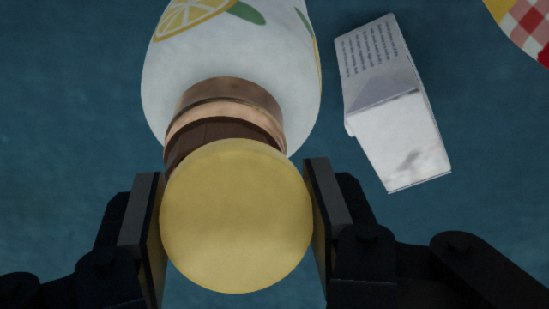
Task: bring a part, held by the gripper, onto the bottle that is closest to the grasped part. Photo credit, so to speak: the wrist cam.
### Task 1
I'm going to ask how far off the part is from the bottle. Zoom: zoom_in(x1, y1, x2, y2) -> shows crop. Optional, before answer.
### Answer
zoom_in(150, 29, 430, 309)
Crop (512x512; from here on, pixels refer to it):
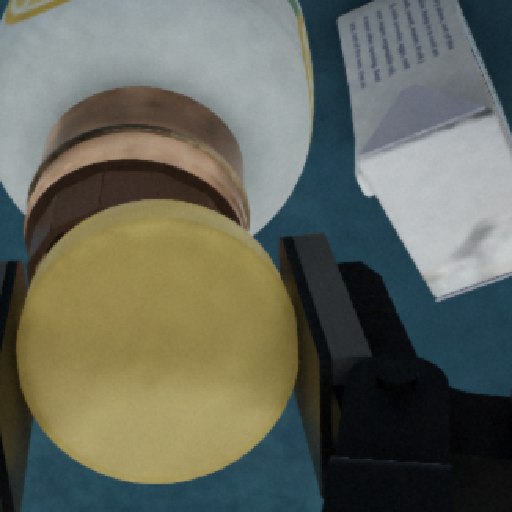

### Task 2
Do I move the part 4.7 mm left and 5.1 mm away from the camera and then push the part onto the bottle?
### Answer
Not yet. Tilt the part's back end 3 degrees left and 25 degrees away from the camera, pivoting on its leading end. Then make that move, and guide it straight on.
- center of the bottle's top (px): (131, 288)
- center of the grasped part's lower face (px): (157, 325)
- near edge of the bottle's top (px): (137, 207)
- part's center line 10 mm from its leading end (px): (159, 349)
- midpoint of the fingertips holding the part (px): (157, 318)
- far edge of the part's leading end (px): (148, 445)
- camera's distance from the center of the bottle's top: 18.0 cm
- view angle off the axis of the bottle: 43 degrees
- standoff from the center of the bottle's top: 13.0 mm
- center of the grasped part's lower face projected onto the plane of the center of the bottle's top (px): (161, 268)
